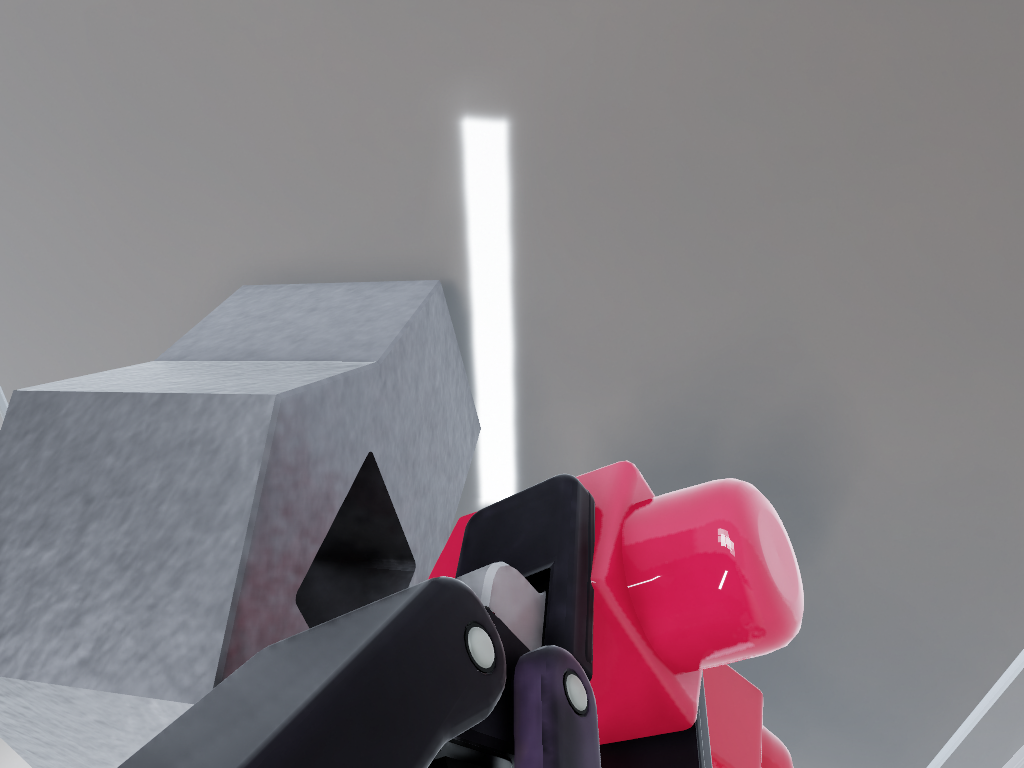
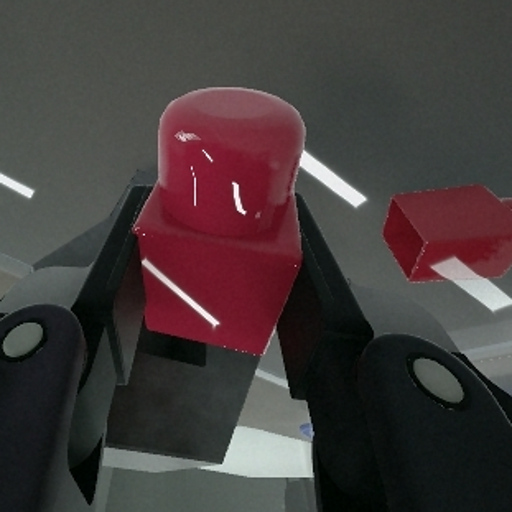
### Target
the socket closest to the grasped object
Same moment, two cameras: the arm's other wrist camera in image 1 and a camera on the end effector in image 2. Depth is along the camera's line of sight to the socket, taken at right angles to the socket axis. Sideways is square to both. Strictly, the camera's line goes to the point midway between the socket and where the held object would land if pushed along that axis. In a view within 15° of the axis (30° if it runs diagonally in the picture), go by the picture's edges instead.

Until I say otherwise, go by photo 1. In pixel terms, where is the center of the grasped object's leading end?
[479, 633]
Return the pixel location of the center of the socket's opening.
[364, 580]
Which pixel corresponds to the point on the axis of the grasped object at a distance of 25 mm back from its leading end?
[596, 602]
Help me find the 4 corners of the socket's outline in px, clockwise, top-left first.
[370, 448], [416, 565], [357, 715], [293, 599]
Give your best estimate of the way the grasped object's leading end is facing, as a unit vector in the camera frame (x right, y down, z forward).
[-0.81, 0.35, 0.48]
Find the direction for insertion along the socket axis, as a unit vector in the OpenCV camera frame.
[-0.95, -0.01, 0.30]
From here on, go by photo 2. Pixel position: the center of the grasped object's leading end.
[211, 290]
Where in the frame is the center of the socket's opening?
[163, 302]
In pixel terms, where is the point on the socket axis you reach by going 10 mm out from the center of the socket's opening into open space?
[174, 289]
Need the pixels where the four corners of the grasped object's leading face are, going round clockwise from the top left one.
[174, 243], [265, 259], [265, 357], [144, 329]
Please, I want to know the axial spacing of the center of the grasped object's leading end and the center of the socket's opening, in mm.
22.3
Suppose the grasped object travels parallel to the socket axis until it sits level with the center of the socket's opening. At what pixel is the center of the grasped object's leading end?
[181, 318]
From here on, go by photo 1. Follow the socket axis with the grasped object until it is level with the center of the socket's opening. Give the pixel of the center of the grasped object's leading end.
[368, 622]
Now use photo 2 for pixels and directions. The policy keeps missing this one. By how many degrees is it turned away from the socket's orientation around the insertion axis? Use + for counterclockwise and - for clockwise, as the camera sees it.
-10°
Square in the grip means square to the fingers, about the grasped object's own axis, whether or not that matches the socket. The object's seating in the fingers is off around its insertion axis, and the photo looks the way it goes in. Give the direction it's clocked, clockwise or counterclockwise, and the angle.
clockwise, 8°
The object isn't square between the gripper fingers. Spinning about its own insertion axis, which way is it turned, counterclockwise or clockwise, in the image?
clockwise
